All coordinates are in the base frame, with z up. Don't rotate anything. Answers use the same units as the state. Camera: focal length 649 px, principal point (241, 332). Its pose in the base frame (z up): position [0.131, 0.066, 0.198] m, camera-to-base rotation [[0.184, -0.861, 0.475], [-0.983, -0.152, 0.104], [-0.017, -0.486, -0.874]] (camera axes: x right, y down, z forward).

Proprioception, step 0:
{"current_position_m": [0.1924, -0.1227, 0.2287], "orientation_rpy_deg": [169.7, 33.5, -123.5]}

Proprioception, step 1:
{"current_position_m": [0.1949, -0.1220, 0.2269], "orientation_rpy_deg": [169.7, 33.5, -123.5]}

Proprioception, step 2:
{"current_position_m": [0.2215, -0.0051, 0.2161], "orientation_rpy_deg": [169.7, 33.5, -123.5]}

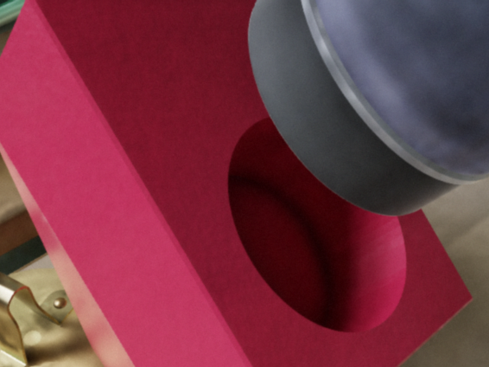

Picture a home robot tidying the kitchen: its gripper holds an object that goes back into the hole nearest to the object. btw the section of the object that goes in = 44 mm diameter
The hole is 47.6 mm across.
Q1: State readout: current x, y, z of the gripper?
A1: [0.2215, -0.0051, 0.2161]
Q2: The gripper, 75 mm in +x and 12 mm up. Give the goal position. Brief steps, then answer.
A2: Now at [0.2215, -0.0051, 0.2161]
Move by [0.0750, 0.0000, 0.0120]
x: 0.2215 + 0.0750 = 0.2965
y: -0.0051 + 0.0000 = -0.0051
z: 0.2161 + 0.0120 = 0.2281
Answer: [0.2965, -0.0051, 0.2281]
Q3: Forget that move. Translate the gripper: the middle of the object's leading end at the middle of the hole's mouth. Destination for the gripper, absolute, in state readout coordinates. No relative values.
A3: [0.2207, -0.0041, 0.1858]
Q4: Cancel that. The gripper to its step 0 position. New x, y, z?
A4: [0.1924, -0.1227, 0.2287]
